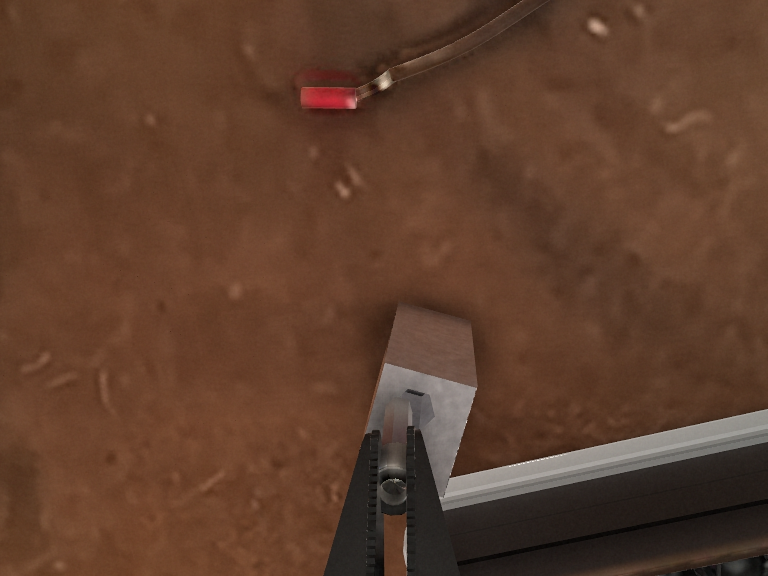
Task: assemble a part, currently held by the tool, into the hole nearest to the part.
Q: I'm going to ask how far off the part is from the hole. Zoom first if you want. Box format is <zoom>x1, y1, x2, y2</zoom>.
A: <zoom>310, 350, 470, 510</zoom>
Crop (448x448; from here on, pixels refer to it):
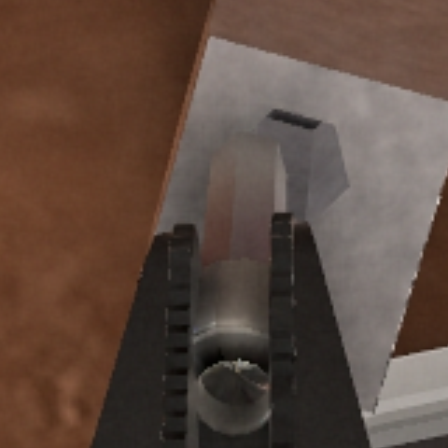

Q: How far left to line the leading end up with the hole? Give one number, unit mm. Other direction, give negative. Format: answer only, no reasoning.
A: -2.4

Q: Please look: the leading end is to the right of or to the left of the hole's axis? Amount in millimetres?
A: 2.4 mm left

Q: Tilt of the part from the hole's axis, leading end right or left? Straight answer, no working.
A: left

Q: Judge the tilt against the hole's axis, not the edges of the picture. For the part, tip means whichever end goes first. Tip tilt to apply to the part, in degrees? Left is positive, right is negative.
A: -2°

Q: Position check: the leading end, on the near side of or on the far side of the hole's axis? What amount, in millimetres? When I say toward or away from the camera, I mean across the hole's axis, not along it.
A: 0.5 mm to the near side

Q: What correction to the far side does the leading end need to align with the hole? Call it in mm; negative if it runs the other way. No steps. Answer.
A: 0.5

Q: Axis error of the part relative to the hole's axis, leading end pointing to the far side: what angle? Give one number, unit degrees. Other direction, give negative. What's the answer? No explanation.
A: -1

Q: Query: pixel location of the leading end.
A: [249, 165]

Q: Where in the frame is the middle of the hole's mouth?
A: [289, 169]

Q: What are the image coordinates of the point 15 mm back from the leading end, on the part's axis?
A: [242, 275]

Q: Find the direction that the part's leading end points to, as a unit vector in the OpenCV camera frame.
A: [0.04, -0.24, 0.97]

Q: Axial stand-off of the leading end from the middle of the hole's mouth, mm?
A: 1.7 mm

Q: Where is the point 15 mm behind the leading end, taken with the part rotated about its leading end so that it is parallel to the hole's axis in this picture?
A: [232, 271]

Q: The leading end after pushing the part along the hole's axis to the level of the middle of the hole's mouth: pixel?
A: [250, 155]

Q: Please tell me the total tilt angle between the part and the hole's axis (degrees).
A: 2
